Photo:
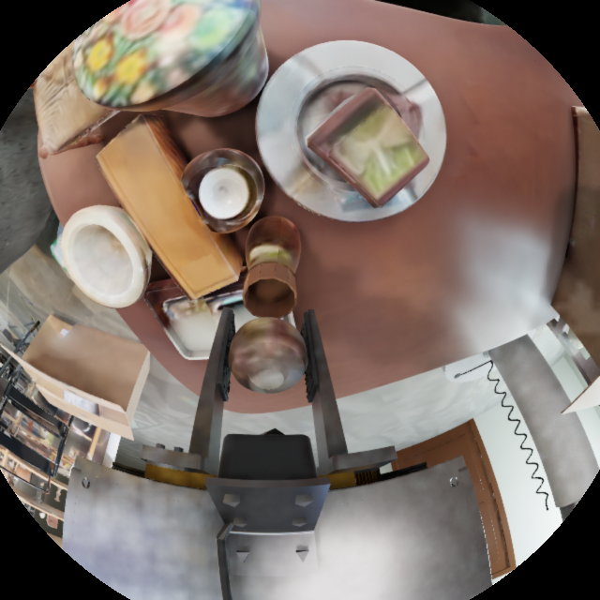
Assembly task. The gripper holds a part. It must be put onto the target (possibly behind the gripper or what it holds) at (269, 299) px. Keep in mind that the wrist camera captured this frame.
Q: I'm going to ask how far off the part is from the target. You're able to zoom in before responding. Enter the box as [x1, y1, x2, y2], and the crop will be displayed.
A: [170, 260, 330, 420]
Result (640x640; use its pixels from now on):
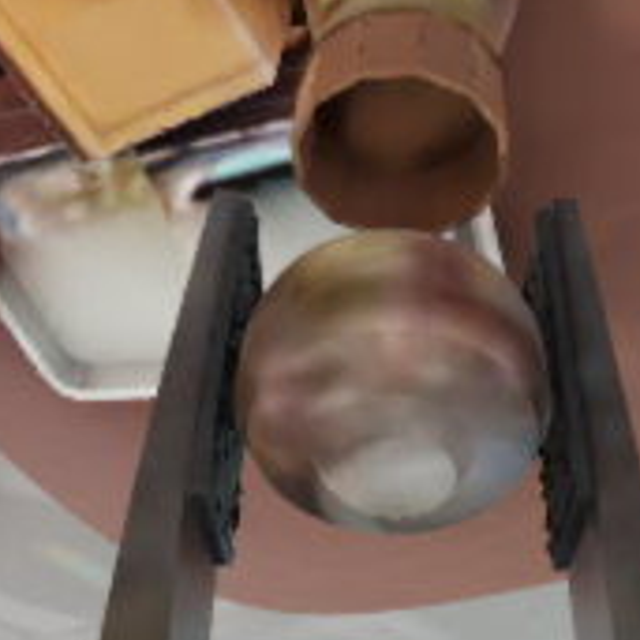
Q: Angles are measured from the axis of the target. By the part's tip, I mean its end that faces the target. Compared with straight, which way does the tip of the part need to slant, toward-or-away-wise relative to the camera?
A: Toward the camera
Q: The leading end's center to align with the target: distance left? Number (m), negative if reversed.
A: 0.000
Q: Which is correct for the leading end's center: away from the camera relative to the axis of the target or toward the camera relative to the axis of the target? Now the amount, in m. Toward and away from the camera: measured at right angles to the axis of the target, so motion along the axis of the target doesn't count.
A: Away, 0.008 m
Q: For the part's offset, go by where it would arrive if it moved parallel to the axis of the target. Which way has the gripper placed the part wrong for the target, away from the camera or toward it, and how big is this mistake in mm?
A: Away from the camera, 8 mm.
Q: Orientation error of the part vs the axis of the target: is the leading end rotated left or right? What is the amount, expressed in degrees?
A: Left, 1°
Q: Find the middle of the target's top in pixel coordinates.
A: (399, 159)
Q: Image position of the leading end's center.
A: (393, 346)
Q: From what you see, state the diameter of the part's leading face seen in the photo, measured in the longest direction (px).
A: 282 px
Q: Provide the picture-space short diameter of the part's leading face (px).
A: 219 px
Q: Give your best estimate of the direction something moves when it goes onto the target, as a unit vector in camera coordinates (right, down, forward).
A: [-0.06, -0.63, 0.78]
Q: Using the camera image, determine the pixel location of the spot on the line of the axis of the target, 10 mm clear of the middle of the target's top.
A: (397, 199)
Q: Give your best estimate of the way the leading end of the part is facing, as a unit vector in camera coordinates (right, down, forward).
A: [-0.10, -0.46, 0.88]
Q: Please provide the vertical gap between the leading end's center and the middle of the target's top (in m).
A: 0.034 m
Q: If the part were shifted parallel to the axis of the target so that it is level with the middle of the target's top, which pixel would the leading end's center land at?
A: (399, 195)
